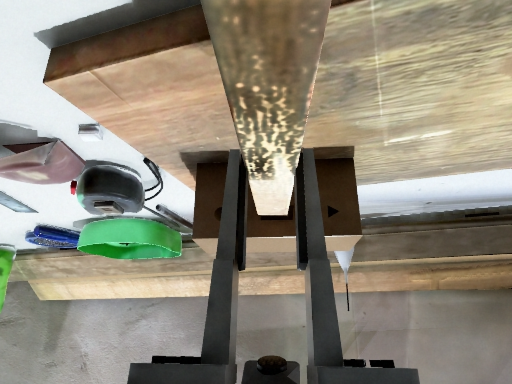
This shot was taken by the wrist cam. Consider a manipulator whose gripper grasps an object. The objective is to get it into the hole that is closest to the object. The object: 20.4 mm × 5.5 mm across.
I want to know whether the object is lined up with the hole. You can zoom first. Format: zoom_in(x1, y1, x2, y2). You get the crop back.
zoom_in(220, 140, 320, 240)
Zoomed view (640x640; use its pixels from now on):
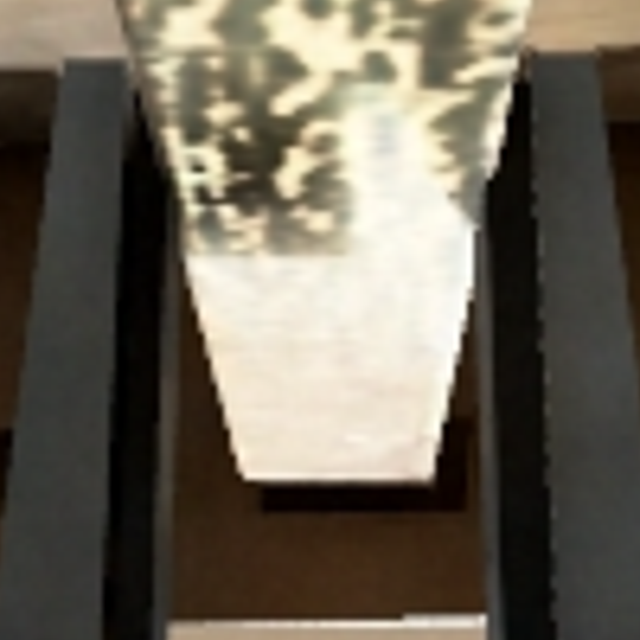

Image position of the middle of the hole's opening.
[358, 465]

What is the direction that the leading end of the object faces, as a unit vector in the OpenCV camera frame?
[0.05, 0.24, 0.97]

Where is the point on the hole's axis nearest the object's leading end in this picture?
[357, 453]

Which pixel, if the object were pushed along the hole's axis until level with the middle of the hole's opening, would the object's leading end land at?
[337, 467]

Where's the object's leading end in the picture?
[336, 455]

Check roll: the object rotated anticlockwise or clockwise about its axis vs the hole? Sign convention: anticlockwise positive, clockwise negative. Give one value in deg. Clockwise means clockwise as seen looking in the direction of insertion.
-1.2

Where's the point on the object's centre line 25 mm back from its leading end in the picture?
[334, 407]

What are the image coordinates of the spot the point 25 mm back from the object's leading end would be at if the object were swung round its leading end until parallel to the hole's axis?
[328, 376]

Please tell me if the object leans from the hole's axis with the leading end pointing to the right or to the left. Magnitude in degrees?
0.9 degrees left

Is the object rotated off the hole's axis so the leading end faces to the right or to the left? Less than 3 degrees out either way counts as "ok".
ok

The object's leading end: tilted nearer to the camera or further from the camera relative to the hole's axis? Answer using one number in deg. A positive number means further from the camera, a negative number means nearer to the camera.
7.2

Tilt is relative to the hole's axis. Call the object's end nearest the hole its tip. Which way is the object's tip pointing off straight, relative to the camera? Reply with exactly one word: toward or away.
away

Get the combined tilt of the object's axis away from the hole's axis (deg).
7.3
